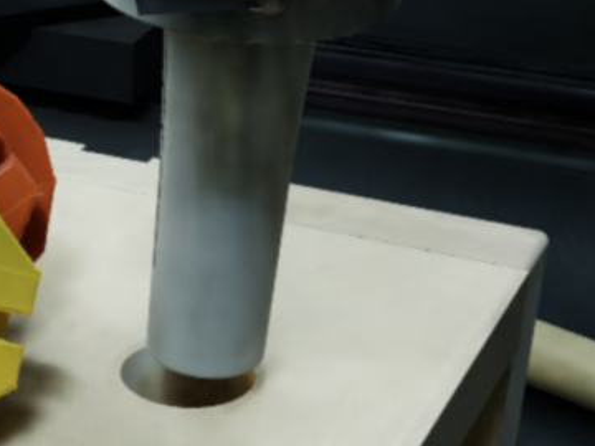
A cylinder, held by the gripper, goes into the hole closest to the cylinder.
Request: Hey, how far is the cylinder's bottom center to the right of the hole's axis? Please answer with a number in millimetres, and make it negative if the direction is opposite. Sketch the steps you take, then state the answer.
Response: Bottom at x=204, y=349, hole at x=187, y=372
Gap along the axis ≈ 3.4 mm
Pushed straight in, it lands at x=203, y=374
Its miss has a component of 16.2 px to the right
Scale that way ≈ 8.4 px/mm
Offset = 16.2 / 8.4 = 1.9 mm
Answer: 1.9
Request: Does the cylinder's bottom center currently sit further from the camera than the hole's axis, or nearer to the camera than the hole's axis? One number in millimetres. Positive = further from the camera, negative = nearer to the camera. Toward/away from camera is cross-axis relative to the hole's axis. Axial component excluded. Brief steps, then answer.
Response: Bottom at x=204, y=349, hole at x=187, y=372
Gap along the axis ≈ 3.4 mm
Pushed straight in, it lands at x=203, y=374
Its miss has a component of 1.2 px nearer to the camera
Scale that way ≈ 4.19 px/mm
Offset = 1.2 / 4.19 = 0.3 mm
Answer: -0.3
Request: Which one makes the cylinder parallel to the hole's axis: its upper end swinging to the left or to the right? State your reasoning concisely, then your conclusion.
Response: Bottom at x=204, y=349
30 mm back along its center line: x=230, y=118
If it were straight, that would be at x=216, y=116
The difference has a component of 13.9 px to the right
At about 9.08 px/mm, that's 13.9 / 9.08 = 1.5 mm
Its upper end leans asin(1.5 / 30) = 3° that way, so its bottom points to the left
Answer: Left
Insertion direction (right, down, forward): [0.04, 0.86, 0.51]
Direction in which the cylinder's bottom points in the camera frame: [-0.01, 0.85, 0.52]
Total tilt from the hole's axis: 3°
